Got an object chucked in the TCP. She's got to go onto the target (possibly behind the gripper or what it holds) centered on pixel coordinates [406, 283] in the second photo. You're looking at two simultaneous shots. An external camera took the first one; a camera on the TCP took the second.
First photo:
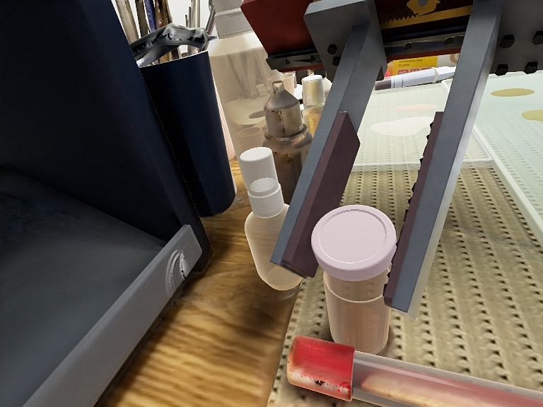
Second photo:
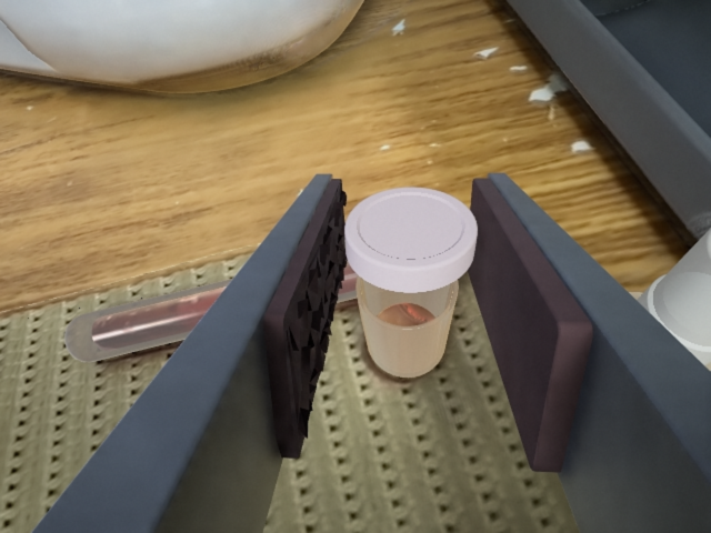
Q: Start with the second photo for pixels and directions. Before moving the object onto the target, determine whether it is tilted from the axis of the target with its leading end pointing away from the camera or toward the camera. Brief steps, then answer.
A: Leading end at [409, 247]
10 mm back along its center line: [410, 202]
If it were straight, that would be at [410, 213]
The difference has a component of 11.3 px away from the camera
At about 4.64 px/mm, that's 11.3 / 4.64 = 2.4 mm
Its upper end leans asin(2.4 / 10) = 14° that way, so its leading end points toward the camera
So: Toward

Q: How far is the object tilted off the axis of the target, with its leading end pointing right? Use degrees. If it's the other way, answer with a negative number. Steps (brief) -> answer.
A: Leading end at [409, 247]
10 mm back along its center line: [410, 202]
If it were straight, that would be at [410, 213]
The difference has a component of 0.1 px right
At about 5.99 px/mm, that's 0.1 / 5.99 = 0.0 mm
Its upper end leans asin(0.0 / 10) = 0° that way
So: 0

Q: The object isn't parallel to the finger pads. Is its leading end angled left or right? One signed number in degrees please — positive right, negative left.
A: 0

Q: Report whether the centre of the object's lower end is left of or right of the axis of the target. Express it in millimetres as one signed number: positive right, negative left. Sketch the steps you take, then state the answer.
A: Leading end at [409, 247], target at [406, 283]
Gap along the axis ≈ 13.0 mm
Pushed straight on, it lands at [408, 282]
Its miss has a component of 1.5 px right
Scale that way ≈ 4.82 px/mm
Offset = 1.5 / 4.82 = 0.3 mm
So: +0.3
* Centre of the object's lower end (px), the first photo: [353, 245]
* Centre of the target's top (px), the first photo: [356, 275]
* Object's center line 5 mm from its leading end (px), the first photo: [351, 235]
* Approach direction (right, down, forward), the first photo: [0.19, 0.82, 0.54]
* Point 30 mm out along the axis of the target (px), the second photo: [409, 185]
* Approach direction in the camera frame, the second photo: [0.08, 0.53, 0.84]
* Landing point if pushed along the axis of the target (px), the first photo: [355, 275]

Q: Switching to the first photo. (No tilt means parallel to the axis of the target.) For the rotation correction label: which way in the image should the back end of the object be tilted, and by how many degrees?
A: Right, 6°

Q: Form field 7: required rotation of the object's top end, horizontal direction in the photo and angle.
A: Right, 6°
